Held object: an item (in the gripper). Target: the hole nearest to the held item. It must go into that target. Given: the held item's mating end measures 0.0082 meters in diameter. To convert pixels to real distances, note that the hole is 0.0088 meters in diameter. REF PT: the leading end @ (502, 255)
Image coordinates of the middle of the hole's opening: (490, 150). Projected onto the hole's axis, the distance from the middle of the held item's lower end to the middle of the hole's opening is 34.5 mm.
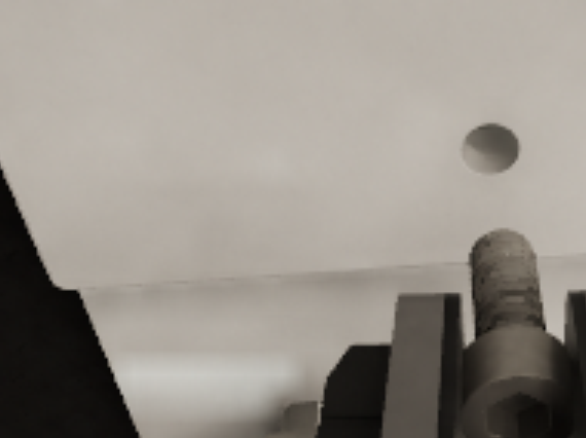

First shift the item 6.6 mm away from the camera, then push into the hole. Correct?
Yes. It's already straight, so go ahead.
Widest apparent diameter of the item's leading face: 66 px
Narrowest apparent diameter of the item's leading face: 52 px
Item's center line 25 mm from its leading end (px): (517, 398)
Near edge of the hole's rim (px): (486, 125)
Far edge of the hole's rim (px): (493, 174)
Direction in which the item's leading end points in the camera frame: [-0.04, -0.69, 0.73]
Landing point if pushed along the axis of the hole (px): (483, 113)
